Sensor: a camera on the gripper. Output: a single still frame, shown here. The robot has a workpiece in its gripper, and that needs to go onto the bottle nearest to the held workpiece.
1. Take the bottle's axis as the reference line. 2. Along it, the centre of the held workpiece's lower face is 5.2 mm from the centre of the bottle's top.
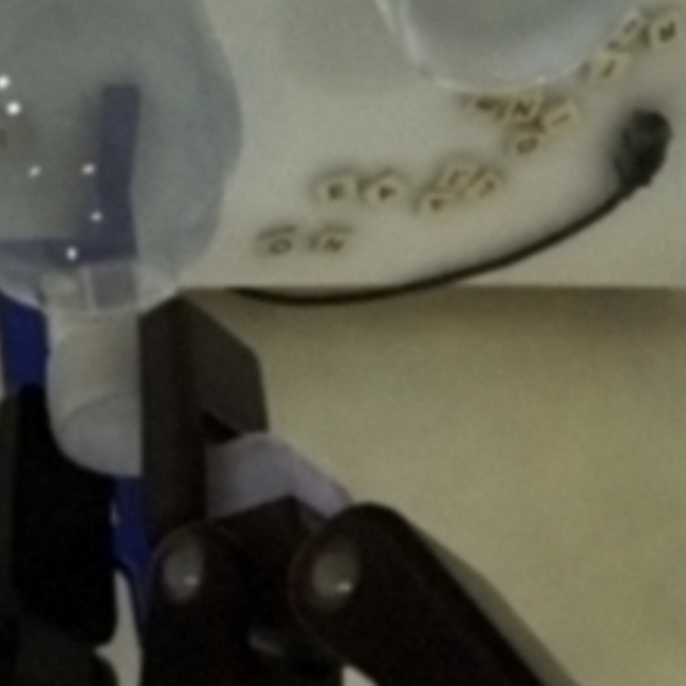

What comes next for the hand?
Swing the workpiece's tail end 6 deg to the right and 8 deg away from the viewer, pivoting on its leading end. Shift the workpiece 1.6 mm to the left. Then guide it straight on.
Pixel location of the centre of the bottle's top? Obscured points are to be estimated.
(118, 344)
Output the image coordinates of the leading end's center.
(132, 369)
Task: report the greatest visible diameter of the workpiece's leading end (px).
172
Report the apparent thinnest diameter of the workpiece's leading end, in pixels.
103
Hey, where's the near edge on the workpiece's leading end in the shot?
(124, 313)
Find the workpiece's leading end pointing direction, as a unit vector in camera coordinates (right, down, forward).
[-0.04, -0.81, 0.58]
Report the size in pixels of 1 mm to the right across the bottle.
6.0
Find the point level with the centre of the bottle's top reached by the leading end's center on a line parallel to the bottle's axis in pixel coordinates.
(127, 342)
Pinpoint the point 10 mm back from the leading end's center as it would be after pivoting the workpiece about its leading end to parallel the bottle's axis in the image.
(143, 424)
